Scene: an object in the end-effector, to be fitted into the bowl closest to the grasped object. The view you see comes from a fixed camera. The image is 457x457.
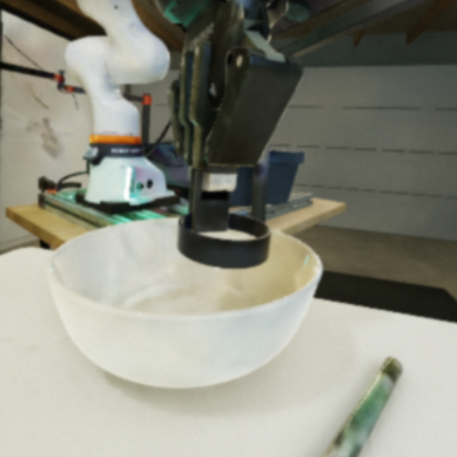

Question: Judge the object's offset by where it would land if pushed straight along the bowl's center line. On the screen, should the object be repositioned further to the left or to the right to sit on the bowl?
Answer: It should be repositioned further to the left.
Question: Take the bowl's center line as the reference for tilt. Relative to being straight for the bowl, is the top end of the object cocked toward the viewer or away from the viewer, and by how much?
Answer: Toward the viewer, 2°
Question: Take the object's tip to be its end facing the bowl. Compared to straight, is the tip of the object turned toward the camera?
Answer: No
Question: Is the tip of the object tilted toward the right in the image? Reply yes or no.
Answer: no
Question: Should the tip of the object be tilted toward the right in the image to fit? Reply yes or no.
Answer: yes
